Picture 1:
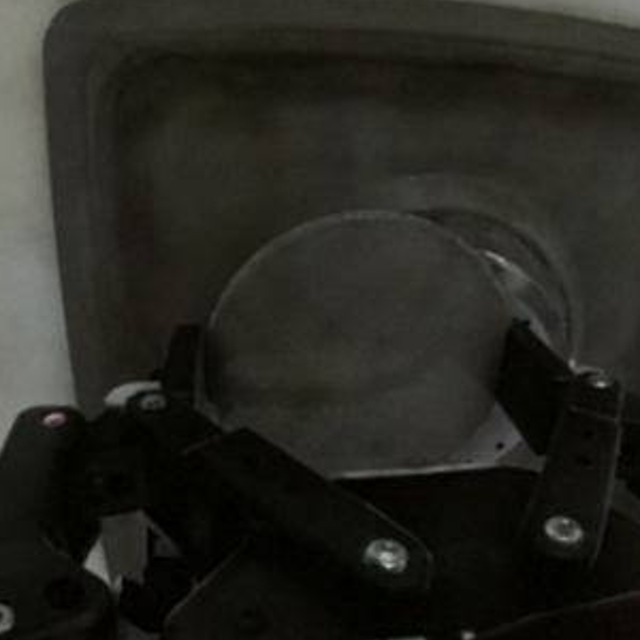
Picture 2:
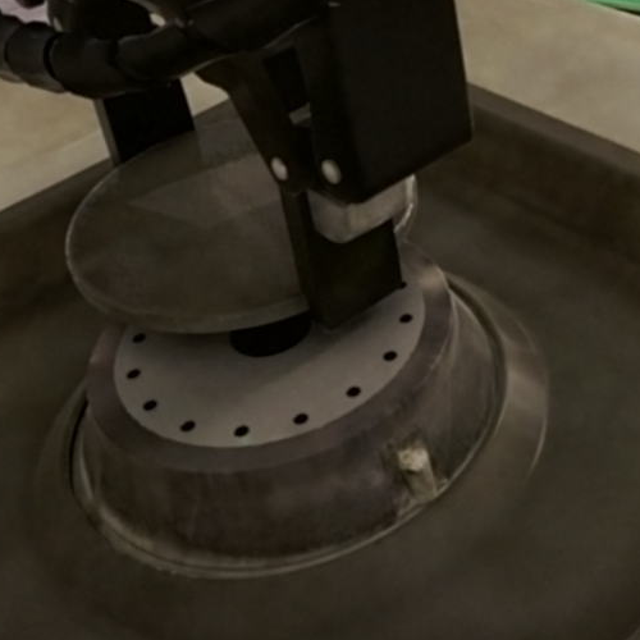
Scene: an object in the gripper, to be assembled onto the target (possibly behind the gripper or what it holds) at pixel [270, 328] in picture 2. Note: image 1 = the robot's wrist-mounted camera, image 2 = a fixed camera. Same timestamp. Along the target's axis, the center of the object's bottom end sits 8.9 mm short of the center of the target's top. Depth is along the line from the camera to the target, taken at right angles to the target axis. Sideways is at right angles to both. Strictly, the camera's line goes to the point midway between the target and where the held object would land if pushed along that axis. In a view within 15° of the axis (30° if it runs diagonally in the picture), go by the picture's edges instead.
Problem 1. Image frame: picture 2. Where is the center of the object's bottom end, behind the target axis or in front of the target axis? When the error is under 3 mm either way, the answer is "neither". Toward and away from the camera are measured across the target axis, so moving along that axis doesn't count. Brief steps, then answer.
Picture 2: leading end at [246, 217], target at [270, 328]
Picture 1: leading end at [361, 363], target at [447, 391]
Let g be the gap along the axis, d the offset away from picture 2's camera, and s the offset to the right in picture 2
s ≈ 1.7 mm
In picture 2 it looks 26.7 mm out along the axis: 0.78 g + 0.62 d = 26.7
In picture 1 it looks -17.1 mm out along the axis: 0.58 g - 0.68 d - 0.46 s = -17.1
Solving: g = 9.0 mm, d = 31.7 mm
=> Behind
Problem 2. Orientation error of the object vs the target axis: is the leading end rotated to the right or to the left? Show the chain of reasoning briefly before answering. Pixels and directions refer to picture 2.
Leading end at [246, 217]
10 mm back along its center line: [238, 183]
If it were straight, that would be at [237, 183]
The difference has a component of 1.5 px to the right
At about 4.39 px/mm, that's 1.5 / 4.39 = 0.3 mm
Its back end leans asin(0.3 / 10) = 2° that way, so its leading end points to the left
=> Left
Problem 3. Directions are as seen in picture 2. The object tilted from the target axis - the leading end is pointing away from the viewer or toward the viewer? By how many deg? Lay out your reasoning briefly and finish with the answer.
If it were straight, the object would be seen about 57° from end-on
It's seen about 56° from end-on
Its back end leans 57 - 56 = 1° toward the viewer, so its leading end points away from the viewer
=> Away, 1°
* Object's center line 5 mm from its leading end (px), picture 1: [365, 372]
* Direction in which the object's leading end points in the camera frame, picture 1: [-0.04, -0.36, 0.93]
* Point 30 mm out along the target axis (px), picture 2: [238, 217]
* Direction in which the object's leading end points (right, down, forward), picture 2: [0.09, 0.84, 0.53]
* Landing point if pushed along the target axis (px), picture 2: [255, 247]
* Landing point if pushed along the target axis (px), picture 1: [356, 348]
